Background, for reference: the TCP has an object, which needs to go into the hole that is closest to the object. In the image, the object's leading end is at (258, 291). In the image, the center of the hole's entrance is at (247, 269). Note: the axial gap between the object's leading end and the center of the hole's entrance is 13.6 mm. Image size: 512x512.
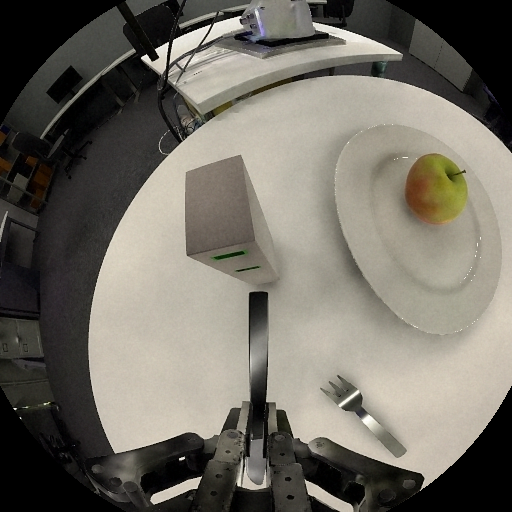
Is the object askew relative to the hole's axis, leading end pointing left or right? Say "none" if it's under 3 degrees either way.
Right
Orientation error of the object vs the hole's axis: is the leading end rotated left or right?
Right
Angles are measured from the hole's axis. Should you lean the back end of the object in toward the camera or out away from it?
toward
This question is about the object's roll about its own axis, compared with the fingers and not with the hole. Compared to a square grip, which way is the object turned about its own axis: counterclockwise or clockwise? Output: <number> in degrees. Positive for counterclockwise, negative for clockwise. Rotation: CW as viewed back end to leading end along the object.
-13
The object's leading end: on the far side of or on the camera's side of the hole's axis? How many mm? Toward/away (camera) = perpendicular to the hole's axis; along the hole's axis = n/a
Hard to tell from this view: probably between 4.0 mm to the camera's side and 8.0 mm to the far side. A closer look or another angle would help.
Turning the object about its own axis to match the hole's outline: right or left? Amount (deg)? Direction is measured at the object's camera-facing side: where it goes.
21 degrees left
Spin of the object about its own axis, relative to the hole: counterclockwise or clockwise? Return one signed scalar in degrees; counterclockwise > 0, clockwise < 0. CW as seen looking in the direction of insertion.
-21
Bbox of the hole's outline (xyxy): [236, 266, 259, 271]
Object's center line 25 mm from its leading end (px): (258, 333)
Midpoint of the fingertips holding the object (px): (258, 412)
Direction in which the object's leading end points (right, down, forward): [0.01, -1.00, 0.06]
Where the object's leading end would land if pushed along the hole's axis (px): (254, 268)
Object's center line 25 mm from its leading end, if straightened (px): (265, 334)
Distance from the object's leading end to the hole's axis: 4.5 mm
